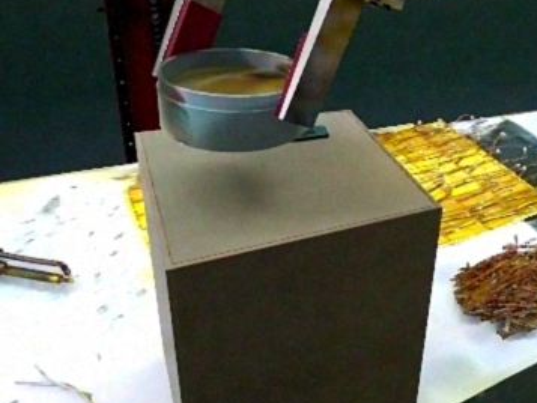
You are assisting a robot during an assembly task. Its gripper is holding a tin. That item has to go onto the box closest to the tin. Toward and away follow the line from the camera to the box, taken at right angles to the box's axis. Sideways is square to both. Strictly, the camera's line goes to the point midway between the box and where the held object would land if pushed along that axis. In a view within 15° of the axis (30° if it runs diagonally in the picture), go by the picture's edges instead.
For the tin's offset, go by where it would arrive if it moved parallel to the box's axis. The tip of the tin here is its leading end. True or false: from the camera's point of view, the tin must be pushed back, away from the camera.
True
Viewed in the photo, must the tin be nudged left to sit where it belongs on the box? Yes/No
No
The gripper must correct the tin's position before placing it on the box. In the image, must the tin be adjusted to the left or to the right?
To the right
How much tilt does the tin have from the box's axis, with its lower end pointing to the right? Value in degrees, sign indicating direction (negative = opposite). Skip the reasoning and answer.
-1
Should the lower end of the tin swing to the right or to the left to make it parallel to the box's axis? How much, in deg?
Right, 1 deg
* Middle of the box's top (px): [282, 168]
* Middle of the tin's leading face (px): [238, 122]
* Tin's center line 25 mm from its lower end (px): [237, 77]
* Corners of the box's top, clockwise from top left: [133, 132], [350, 109], [444, 206], [164, 271]
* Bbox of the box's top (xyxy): [133, 109, 444, 271]
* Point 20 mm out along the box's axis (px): [282, 136]
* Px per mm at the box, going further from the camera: 0.9
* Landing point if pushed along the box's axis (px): [240, 177]
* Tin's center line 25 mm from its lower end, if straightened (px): [236, 77]
